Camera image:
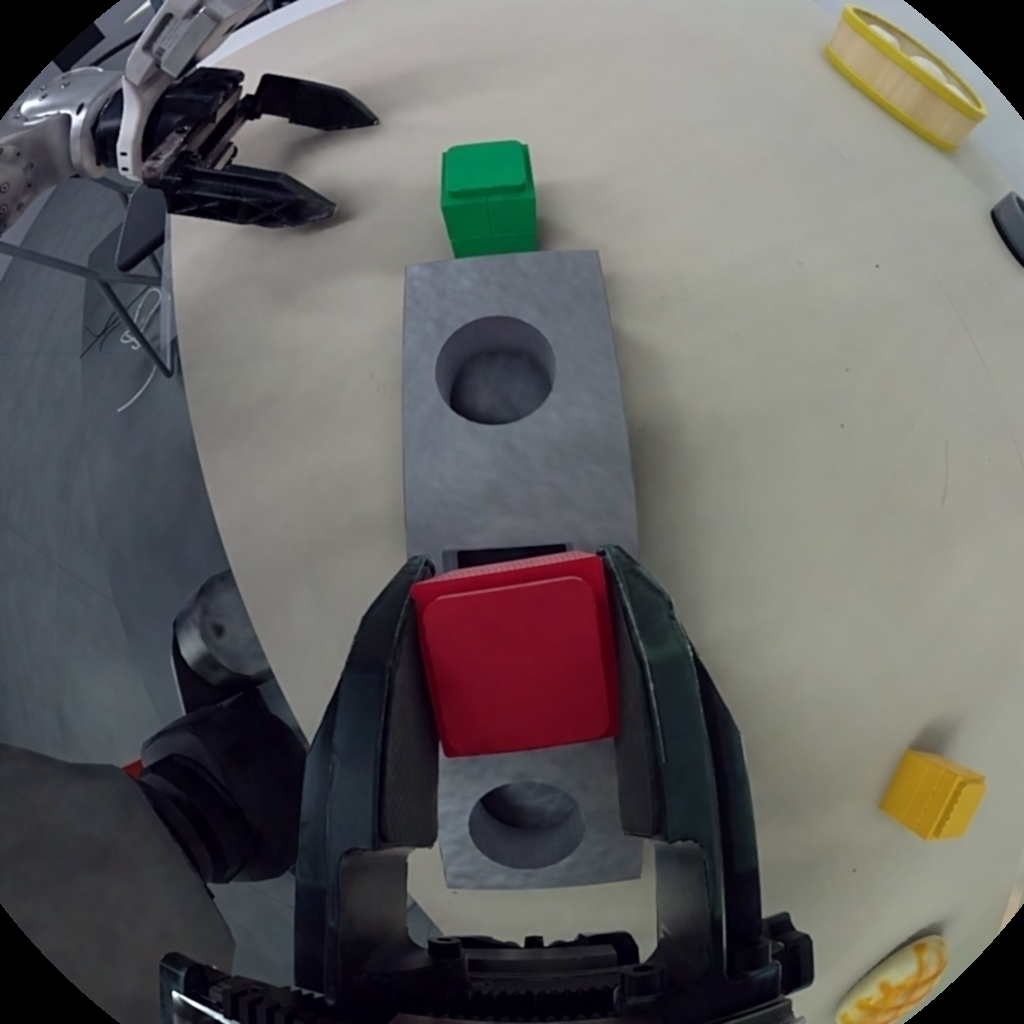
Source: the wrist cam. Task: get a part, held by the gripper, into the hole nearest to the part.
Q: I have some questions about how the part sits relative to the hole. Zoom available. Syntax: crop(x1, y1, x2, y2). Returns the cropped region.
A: crop(390, 520, 650, 780)
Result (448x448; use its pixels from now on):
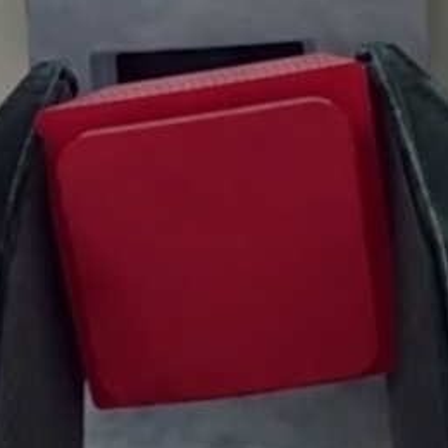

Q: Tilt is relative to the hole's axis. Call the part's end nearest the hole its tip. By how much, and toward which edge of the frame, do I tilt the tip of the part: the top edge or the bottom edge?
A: 1.8° toward the bottom edge

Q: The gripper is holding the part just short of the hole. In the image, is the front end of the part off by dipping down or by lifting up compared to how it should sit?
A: up

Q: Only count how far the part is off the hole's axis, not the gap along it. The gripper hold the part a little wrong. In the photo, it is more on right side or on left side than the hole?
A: Right side

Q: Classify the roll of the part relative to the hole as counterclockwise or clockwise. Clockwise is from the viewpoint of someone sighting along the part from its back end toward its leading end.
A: Counterclockwise

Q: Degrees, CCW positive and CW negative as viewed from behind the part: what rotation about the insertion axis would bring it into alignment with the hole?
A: -5.3°

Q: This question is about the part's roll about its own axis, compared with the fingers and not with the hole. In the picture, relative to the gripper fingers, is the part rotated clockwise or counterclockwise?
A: It's rotated counterclockwise.

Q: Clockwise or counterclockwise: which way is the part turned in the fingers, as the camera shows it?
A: counterclockwise

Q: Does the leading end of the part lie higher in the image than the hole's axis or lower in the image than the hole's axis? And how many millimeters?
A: Lower, 2.7 mm

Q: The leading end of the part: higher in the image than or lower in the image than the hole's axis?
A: Lower

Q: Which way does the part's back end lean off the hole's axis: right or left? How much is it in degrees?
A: Left, 0.6 degrees

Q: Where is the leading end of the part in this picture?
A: x=233, y=178

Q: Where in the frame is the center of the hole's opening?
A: x=208, y=157

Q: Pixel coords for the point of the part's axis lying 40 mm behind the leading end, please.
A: x=221, y=256

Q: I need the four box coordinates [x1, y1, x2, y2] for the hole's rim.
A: [88, 36, 328, 271]

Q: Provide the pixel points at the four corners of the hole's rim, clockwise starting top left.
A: x=88, y=51, x=315, y=36, x=328, y=259, x=105, y=271

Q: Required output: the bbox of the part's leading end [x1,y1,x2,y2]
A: [107, 51, 357, 295]

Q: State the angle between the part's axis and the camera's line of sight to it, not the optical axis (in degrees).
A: 10.8 degrees

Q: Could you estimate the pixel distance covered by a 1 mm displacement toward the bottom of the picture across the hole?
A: 6.7

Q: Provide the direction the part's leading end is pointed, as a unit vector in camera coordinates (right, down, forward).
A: [0.06, 0.07, 1.00]

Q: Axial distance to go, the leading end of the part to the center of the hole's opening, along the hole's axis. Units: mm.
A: Can't tell exactly when looking along the axis: probably 0 to 9 mm. A side view would settle it.

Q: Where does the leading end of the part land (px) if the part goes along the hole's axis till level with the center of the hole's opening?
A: x=233, y=175

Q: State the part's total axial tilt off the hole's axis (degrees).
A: 1.9 degrees
